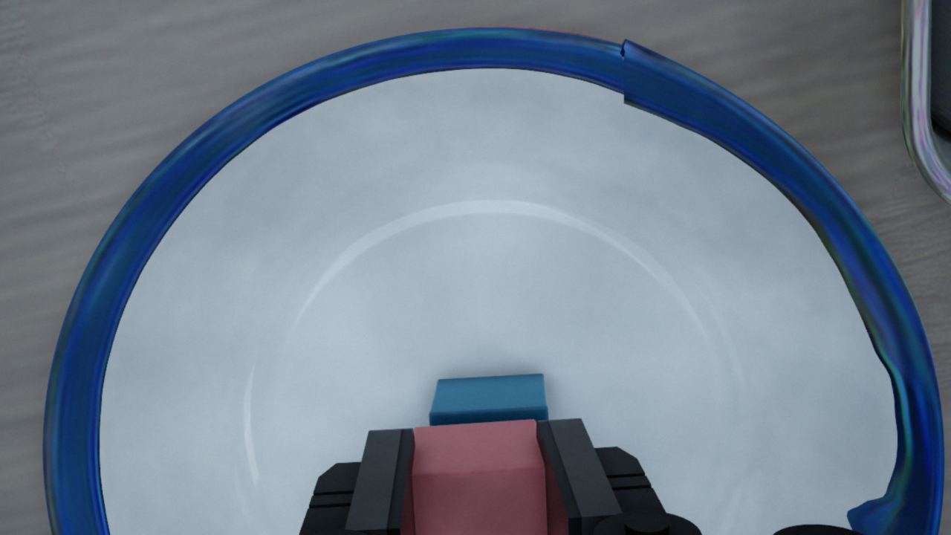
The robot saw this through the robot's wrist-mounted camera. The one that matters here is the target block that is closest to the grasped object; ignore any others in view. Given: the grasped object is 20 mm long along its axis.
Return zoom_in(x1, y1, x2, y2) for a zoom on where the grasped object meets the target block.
zoom_in(370, 295, 610, 535)
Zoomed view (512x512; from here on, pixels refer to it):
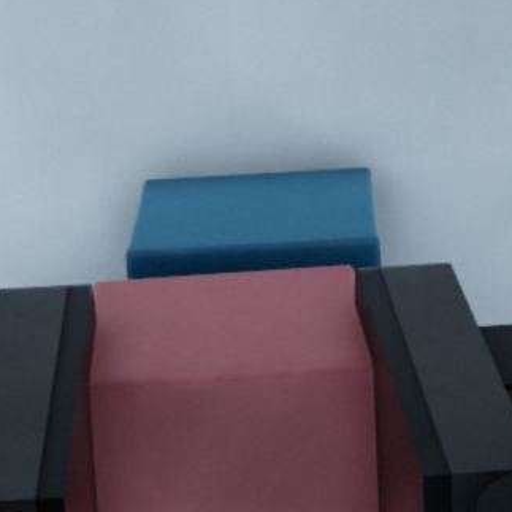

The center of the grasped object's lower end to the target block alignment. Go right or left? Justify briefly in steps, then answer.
Leading end at [230, 391], target block at [260, 367]
Gap along the axis ≈ 3.0 mm
Pushed straight on, it lands at [231, 377]
Its miss has a component of 27.8 px left
Scale that way ≈ 12.53 px/mm
Offset = 27.8 / 12.53 = 2.2 mm
=> right

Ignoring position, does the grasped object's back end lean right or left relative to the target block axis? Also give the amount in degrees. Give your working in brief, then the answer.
Leading end at [230, 391]
20 mm back along its center line: [237, 506]
If it were straight, that would be at [221, 505]
The difference has a component of 15.5 px right
At about 14.47 px/mm, that's 15.5 / 14.47 = 1.1 mm
Its back end leans asin(1.1 / 20) = 3° that way, so its leading end points left
=> 3 degrees right

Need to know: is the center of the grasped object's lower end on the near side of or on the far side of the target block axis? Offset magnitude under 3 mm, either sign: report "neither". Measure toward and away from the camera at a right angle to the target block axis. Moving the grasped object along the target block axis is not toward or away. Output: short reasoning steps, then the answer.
Leading end at [230, 391], target block at [260, 367]
Gap along the axis ≈ 3.0 mm
Pushed straight on, it lands at [231, 377]
Its miss has a component of 11.9 px to the far side
Scale that way ≈ 11.85 px/mm
Offset = 11.9 / 11.85 = 1.0 mm
=> neither

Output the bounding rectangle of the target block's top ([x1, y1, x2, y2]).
[123, 237, 395, 493]

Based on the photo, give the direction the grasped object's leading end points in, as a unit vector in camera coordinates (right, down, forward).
[-0.02, -0.19, 0.98]
